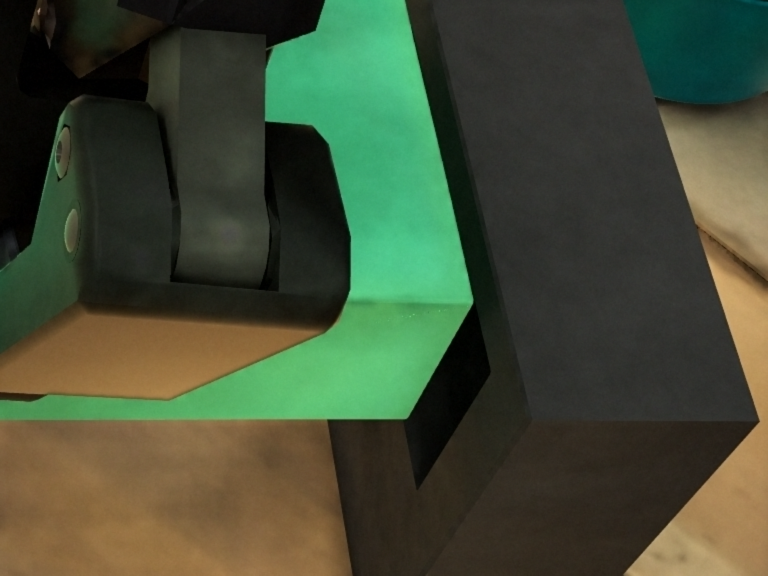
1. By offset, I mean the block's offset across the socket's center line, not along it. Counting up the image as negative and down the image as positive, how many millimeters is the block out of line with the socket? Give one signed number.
-12.5 mm

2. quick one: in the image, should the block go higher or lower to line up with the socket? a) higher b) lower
b

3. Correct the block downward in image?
Yes

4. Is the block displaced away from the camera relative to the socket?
No
